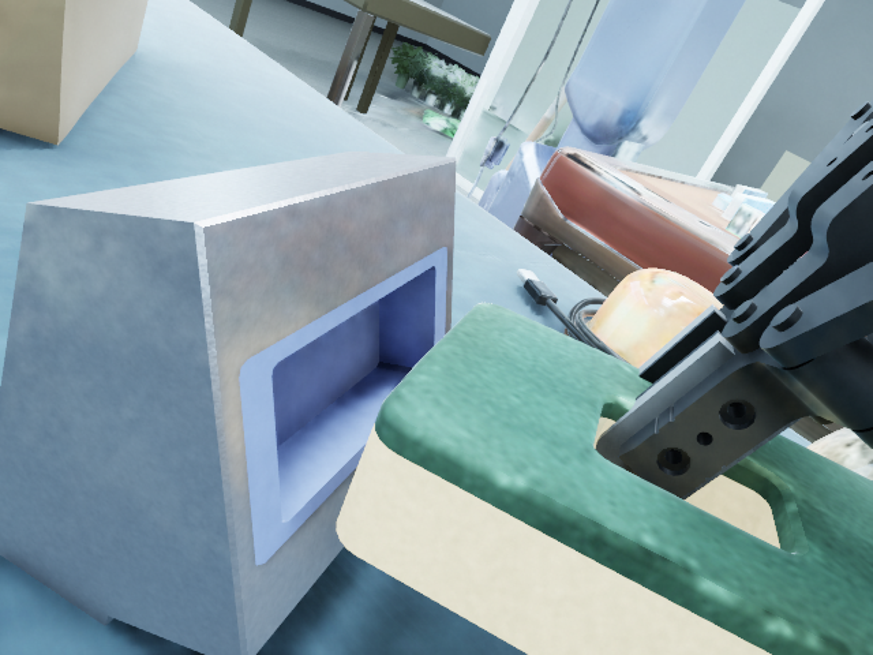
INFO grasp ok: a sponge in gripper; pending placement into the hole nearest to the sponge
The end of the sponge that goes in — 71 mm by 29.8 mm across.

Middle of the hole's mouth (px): (373, 371)
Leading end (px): (415, 394)
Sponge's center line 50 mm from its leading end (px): (628, 502)
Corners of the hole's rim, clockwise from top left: (270, 366), (436, 264), (433, 375), (282, 527)
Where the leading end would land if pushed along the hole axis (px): (373, 385)
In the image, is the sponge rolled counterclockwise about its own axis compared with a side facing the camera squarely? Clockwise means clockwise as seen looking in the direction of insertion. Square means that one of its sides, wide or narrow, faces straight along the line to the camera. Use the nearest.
Yes
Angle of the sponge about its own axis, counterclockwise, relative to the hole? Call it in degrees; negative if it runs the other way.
-1
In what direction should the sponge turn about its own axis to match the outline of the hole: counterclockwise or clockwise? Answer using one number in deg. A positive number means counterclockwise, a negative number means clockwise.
1
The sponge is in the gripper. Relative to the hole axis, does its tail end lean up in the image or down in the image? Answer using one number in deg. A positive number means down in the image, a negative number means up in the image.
15
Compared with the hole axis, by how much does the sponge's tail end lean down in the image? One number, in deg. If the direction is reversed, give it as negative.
15
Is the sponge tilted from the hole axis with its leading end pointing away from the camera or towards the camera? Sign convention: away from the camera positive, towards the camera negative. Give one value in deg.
-11
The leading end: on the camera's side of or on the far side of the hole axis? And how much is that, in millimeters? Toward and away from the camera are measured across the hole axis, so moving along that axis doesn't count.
Far side, 2 mm
